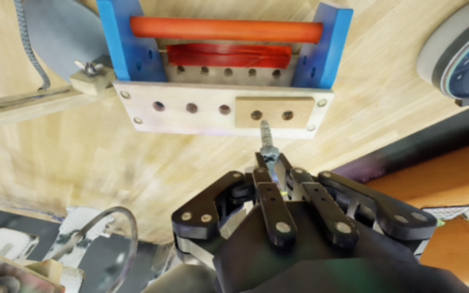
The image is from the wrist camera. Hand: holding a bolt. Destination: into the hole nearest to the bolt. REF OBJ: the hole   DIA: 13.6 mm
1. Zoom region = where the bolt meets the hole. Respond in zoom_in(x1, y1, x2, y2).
zoom_in(210, 70, 310, 170)
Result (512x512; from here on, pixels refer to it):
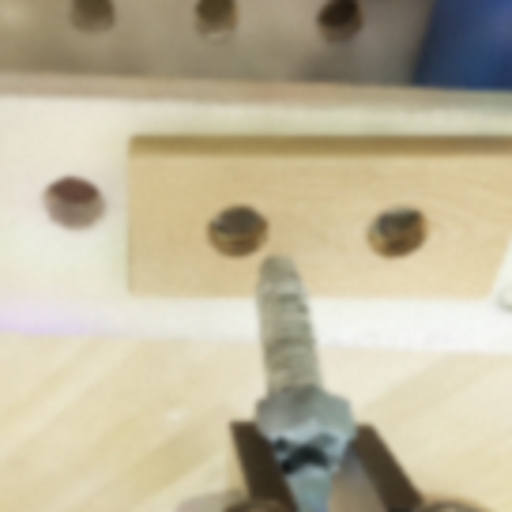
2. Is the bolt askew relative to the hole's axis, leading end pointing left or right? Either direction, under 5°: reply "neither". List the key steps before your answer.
Leading end at [277, 266]
50 mm back along its center line: [303, 450]
If it were straight, that would be at [300, 433]
The difference has a component of 1.3 px right
At about 5.42 px/mm, that's 1.3 / 5.42 = 0.2 mm
Its rear end leans asin(0.2 / 50) = 0° that way
So: neither
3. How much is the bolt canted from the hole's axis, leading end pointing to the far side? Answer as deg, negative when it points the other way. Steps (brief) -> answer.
If it were straight, the bolt would be seen about 38° from end-on
It's seen about 45° from end-on
Its rear end leans 45 - 38 = 7° to the far side, so its leading end points to the near side
So: -7
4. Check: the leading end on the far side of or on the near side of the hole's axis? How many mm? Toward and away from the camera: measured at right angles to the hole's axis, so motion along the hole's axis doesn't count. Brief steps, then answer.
Leading end at [277, 266], hole at [237, 232]
Gap along the axis ≈ 8.3 mm
Pushed straight in, it lands at [273, 244]
Its miss has a component of 16.3 px to the far side
Scale that way ≈ 3.52 px/mm
Offset = 16.3 / 3.52 = 4.6 mm
So: 4.6 mm to the far side
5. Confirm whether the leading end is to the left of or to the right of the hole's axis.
Right
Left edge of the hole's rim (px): [208, 237]
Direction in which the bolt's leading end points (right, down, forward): [0.01, -0.79, 0.61]
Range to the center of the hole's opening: 20.5 cm
